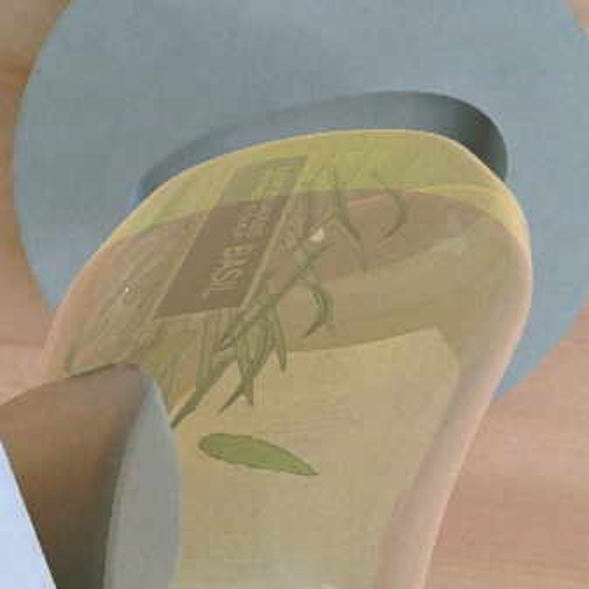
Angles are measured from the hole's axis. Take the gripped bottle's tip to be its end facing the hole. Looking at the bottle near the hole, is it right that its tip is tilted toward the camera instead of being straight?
Yes
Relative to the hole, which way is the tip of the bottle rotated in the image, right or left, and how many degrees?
Right, 10.3 degrees
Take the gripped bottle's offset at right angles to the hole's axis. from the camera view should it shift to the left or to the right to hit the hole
to the left
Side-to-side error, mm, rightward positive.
0.8 mm
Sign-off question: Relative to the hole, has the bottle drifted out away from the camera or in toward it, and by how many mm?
In toward the camera, 4.5 mm
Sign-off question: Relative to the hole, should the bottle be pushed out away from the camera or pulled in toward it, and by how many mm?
Out away from the camera, 4.5 mm
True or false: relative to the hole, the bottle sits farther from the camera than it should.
False
